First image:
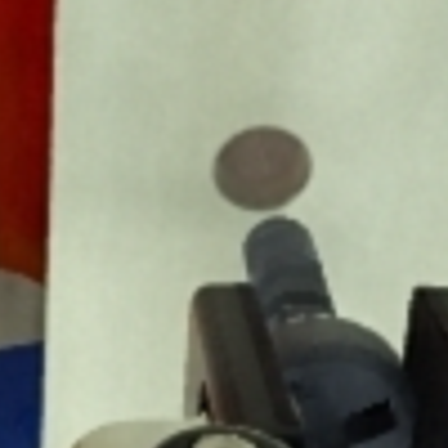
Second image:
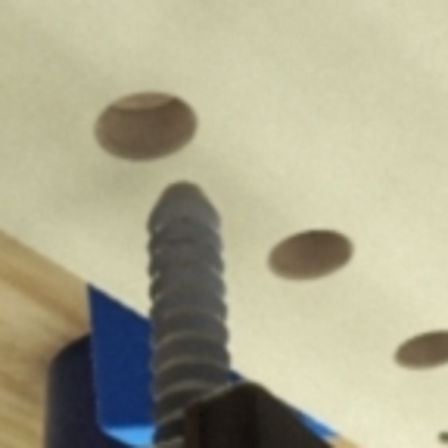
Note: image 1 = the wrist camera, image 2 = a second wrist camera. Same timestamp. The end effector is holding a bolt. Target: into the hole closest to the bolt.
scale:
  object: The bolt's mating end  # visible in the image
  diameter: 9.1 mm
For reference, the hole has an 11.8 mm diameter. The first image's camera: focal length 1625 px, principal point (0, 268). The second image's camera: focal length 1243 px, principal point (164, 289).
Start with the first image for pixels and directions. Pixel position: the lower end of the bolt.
(275, 234)
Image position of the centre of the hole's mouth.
(262, 169)
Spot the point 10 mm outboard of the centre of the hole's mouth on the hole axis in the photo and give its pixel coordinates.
(268, 208)
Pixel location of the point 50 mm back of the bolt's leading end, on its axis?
(325, 436)
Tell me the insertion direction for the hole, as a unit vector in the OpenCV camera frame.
[0.05, -0.55, 0.84]
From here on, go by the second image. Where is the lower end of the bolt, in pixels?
(182, 197)
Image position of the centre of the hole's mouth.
(146, 128)
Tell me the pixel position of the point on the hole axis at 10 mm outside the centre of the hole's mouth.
(154, 190)
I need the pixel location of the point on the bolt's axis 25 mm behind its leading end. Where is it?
(190, 359)
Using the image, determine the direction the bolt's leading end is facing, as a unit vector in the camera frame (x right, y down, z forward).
[-0.03, -0.77, 0.64]
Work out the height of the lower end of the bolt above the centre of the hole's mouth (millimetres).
9 mm
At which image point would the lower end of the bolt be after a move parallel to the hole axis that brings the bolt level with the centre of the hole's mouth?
(174, 139)
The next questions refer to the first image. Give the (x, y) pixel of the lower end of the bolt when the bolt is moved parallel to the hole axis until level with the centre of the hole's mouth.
(268, 197)
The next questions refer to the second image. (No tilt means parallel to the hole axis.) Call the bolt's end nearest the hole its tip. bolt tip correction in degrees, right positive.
-4
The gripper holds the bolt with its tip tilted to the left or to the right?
The tip is tilted to the right.
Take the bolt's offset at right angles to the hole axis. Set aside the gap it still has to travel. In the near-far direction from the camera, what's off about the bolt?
It's too far from the camera.
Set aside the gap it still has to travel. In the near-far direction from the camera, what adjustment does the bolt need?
Move it nearer the camera.
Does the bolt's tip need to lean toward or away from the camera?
It needs to lean toward the camera.
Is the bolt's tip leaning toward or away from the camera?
It's leaning away from the camera.
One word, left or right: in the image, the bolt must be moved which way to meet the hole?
left
